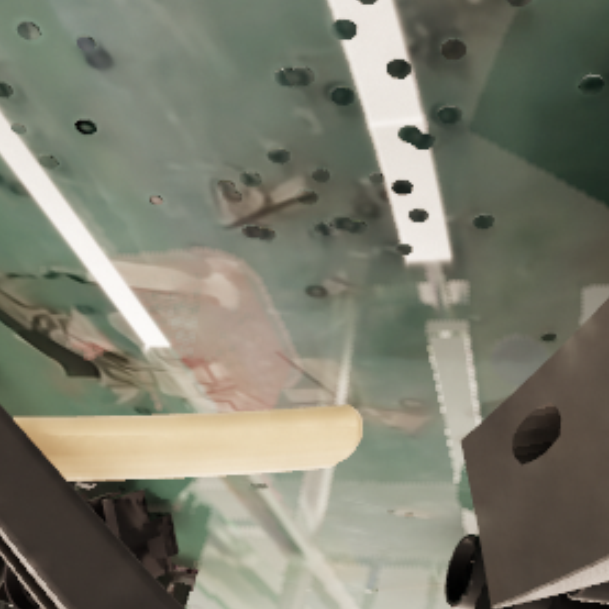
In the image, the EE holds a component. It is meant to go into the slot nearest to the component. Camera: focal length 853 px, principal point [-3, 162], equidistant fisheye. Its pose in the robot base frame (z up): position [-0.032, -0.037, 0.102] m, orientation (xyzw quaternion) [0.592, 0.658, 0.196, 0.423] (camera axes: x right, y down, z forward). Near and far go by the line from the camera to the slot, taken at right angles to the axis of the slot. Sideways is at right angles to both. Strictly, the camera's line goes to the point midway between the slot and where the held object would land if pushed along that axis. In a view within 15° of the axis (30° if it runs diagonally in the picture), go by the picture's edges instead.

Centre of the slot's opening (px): [535, 434]
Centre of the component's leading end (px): [349, 436]
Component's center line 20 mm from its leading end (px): [210, 445]
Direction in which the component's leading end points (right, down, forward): [1.00, -0.02, -0.06]
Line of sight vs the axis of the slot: 58 deg
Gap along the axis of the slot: 3.3 cm
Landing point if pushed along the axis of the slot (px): [542, 411]
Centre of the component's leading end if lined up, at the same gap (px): [344, 460]

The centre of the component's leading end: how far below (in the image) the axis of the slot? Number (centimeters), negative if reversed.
-0.3

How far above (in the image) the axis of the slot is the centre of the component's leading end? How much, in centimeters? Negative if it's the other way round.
+0.3

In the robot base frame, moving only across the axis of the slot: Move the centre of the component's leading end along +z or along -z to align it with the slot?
+z

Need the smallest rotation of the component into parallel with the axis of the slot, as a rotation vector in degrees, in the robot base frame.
[-1, 0, 0]
